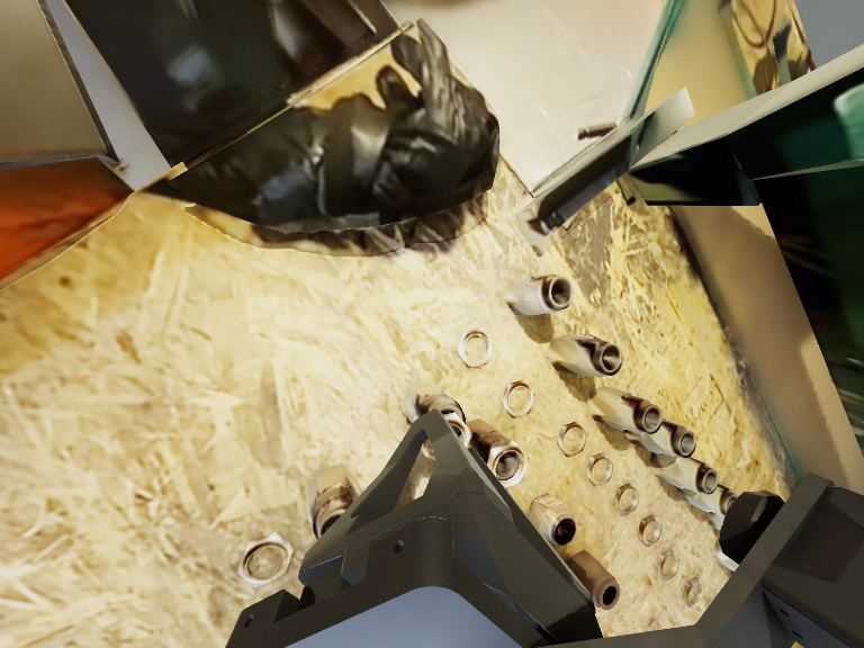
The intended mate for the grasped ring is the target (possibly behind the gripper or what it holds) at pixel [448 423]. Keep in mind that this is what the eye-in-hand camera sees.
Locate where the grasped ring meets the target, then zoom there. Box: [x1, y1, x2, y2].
[390, 380, 510, 500]
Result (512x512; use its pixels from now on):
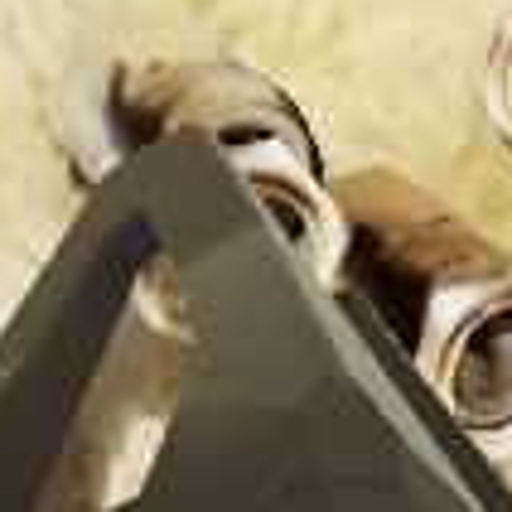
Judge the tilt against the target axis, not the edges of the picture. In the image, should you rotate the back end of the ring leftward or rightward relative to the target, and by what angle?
Rightward, 10°
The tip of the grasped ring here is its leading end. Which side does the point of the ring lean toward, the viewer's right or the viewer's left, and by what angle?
The viewer's right, 10°
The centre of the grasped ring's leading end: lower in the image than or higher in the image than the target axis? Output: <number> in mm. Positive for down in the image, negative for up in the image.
3.3
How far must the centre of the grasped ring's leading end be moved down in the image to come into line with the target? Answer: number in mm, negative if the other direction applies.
-3.3
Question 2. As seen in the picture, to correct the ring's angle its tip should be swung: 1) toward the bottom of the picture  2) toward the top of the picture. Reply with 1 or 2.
1
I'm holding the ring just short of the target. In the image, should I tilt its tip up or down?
Down
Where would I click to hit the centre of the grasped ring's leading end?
(228, 242)
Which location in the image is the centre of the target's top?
(249, 184)
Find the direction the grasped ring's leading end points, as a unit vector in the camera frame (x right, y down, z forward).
[-0.19, -0.25, 0.95]
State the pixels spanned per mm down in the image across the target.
7.8
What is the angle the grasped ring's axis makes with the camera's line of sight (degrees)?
36
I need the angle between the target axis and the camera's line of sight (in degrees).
30
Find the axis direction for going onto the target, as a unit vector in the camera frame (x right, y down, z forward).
[-0.36, -0.03, 0.93]
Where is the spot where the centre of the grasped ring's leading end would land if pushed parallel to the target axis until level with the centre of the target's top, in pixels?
(199, 217)
